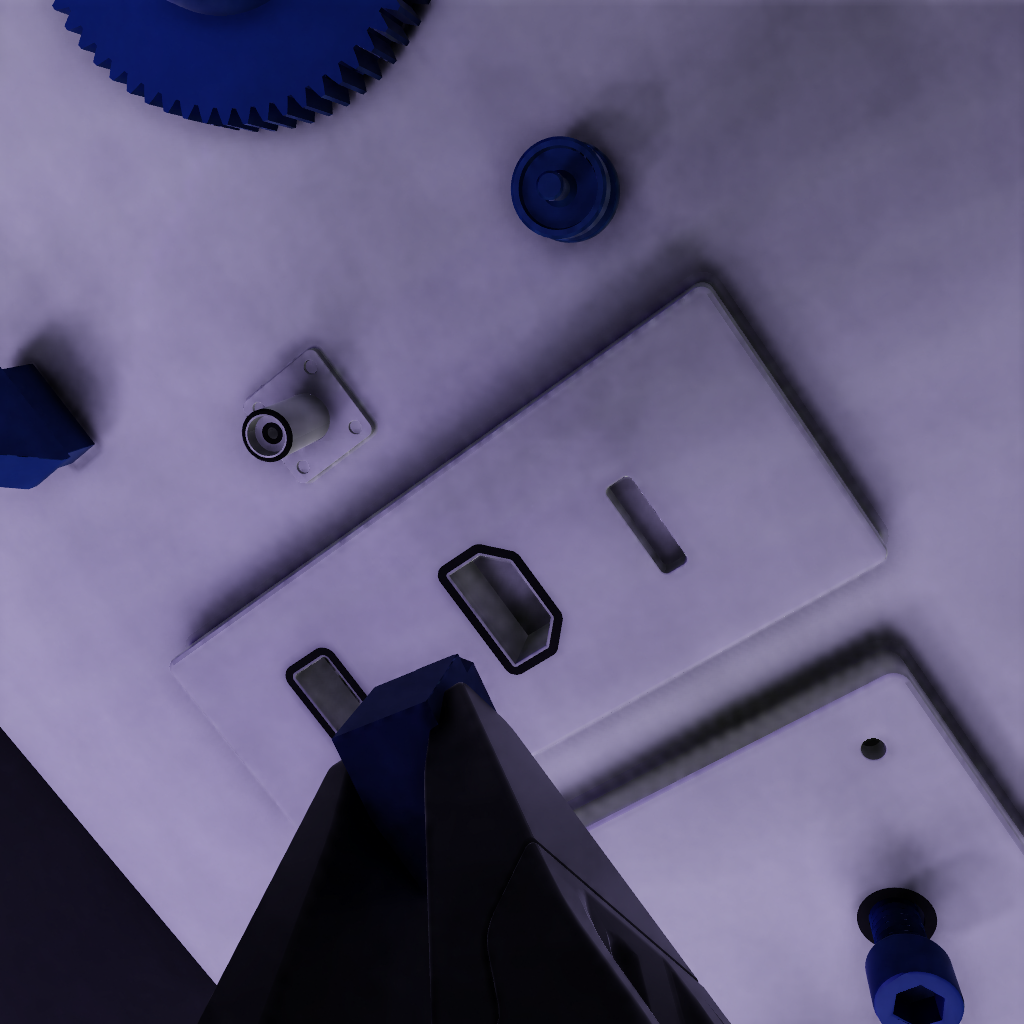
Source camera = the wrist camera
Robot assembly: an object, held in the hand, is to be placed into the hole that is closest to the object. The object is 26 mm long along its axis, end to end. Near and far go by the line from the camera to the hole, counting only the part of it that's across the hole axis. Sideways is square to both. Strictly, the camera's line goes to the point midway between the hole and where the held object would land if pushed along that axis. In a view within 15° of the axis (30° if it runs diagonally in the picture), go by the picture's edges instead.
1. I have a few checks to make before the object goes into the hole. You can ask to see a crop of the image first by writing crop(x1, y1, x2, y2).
crop(320, 500, 730, 910)
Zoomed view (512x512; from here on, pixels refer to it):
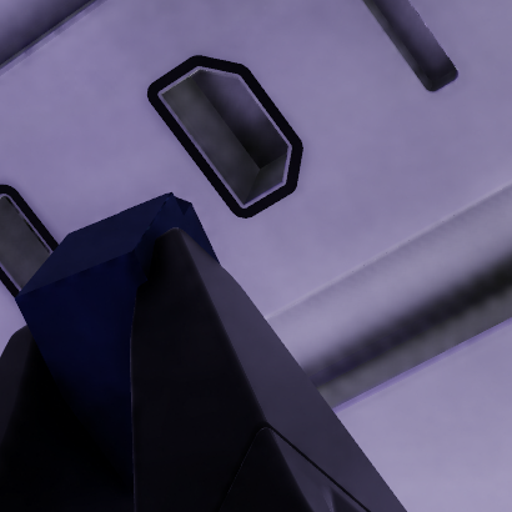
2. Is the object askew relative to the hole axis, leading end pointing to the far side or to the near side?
far side
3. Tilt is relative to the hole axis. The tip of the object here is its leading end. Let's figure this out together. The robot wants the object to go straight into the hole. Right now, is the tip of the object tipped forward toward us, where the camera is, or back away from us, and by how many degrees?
Back away from us, 7 degrees.
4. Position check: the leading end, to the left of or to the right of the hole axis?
right
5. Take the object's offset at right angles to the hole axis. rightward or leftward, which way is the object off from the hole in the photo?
rightward
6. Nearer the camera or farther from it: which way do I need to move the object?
Nearer the camera.
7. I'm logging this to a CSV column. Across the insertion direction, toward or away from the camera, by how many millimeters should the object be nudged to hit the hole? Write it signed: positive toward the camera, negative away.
4.5
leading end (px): (183, 265)
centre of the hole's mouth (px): (232, 131)
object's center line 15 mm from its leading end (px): (152, 324)
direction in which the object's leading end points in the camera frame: [0.15, -0.17, 0.97]
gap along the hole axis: 27.0 mm
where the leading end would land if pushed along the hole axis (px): (233, 167)
